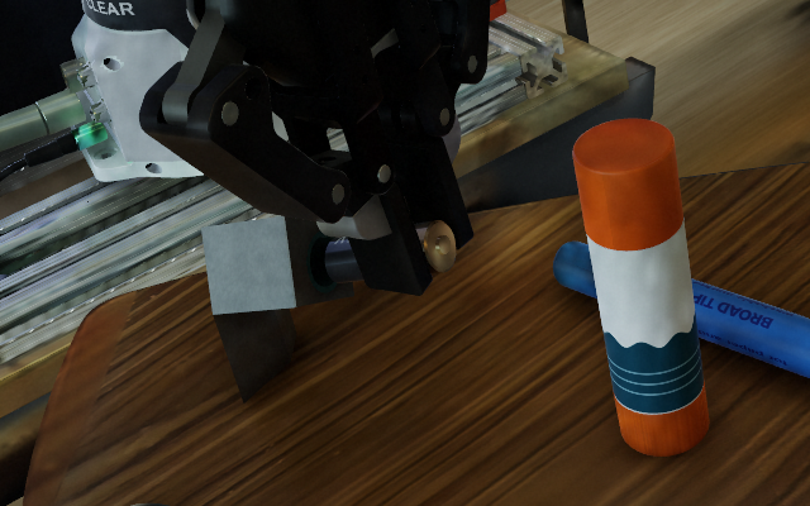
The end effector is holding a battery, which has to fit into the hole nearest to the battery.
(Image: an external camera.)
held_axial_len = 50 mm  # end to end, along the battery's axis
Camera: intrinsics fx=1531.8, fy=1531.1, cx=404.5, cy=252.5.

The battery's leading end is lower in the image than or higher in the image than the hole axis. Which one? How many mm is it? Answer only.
0 mm
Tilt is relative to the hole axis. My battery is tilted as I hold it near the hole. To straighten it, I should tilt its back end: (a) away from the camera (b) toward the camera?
a
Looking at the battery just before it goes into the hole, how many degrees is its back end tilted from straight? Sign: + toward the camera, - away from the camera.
+8°
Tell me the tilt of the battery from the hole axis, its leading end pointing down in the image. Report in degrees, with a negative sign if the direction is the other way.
1
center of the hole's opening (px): (324,261)
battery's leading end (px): (338,259)
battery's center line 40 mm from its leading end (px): (422,247)
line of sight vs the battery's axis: 40 degrees
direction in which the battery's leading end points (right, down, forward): [-0.67, 0.10, 0.74]
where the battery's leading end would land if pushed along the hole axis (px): (323,261)
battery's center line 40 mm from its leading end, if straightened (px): (435,248)
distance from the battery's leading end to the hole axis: 0 mm
